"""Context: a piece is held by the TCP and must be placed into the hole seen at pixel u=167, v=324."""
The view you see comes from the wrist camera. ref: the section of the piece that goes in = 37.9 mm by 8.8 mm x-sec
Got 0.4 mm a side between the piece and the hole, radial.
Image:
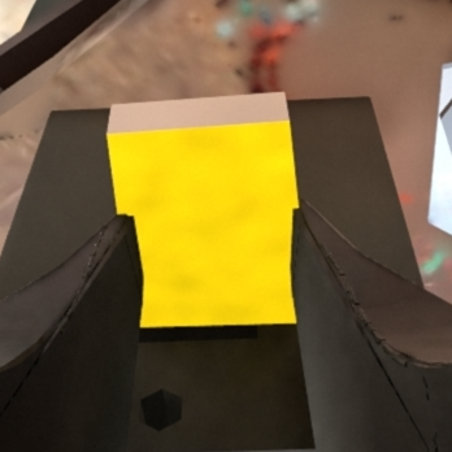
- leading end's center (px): (221, 308)
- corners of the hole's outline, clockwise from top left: (82, 310), (256, 303), (257, 338), (75, 345)
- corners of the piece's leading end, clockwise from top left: (135, 294), (305, 290), (310, 322), (132, 327)
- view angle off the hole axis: 41°
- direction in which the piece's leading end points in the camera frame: [-0.01, 0.80, 0.59]
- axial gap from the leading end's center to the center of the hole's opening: 2 mm
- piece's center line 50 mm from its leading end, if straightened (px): (204, 117)
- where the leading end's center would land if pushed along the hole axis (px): (222, 315)
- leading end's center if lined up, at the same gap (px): (166, 316)

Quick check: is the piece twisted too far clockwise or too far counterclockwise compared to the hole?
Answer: counterclockwise

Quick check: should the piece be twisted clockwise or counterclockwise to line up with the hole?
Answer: clockwise

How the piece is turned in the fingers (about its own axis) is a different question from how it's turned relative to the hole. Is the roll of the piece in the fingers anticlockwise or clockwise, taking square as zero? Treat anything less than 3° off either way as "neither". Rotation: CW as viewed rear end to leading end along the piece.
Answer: neither

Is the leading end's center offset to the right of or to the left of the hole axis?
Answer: right

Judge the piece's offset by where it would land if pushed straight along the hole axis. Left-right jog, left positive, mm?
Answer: 12 mm

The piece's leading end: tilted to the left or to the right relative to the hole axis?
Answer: left

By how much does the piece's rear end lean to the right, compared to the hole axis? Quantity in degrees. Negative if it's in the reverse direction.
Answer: 3

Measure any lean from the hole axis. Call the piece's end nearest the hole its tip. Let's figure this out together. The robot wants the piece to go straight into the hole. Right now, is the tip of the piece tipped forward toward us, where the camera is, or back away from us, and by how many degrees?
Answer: Back away from us, 2 degrees.

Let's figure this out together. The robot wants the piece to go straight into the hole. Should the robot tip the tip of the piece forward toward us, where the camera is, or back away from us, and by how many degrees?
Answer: Forward toward us, 2 degrees.

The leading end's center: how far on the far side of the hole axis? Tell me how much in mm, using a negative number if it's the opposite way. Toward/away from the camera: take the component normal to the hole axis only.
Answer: 0
